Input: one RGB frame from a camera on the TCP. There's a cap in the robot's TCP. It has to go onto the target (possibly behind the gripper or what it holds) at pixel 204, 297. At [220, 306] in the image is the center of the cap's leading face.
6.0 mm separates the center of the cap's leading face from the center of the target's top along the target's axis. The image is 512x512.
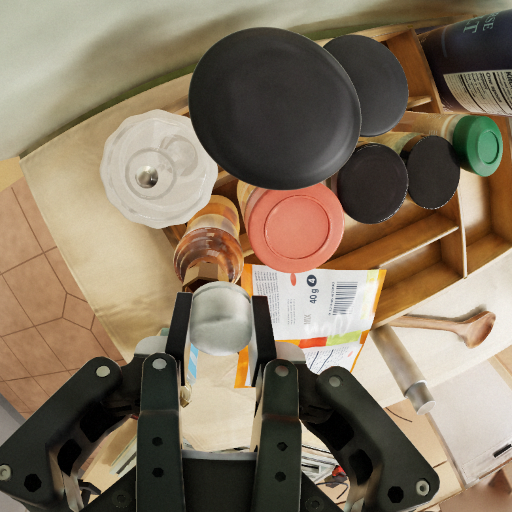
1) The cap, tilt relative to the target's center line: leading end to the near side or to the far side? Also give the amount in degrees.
Near side, 7.3°
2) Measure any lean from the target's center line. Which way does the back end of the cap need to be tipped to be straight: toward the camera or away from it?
The back end needs to be tipped toward the camera.
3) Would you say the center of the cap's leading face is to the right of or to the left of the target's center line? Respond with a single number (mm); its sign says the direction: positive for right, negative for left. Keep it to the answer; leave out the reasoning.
8
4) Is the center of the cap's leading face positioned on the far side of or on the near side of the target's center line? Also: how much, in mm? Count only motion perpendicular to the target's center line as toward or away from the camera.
0 mm
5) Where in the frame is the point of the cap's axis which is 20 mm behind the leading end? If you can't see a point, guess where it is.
[220, 336]
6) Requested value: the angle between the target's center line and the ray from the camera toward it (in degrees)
32.1°
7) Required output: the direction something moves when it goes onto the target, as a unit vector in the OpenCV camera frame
[0.01, -0.45, 0.90]
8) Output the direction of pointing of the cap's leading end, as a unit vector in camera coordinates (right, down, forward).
[0.01, -0.56, 0.83]
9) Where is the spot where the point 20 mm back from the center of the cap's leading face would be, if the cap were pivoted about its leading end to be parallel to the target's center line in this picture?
[220, 332]
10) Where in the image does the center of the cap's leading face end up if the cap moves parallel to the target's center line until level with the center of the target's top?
[220, 299]
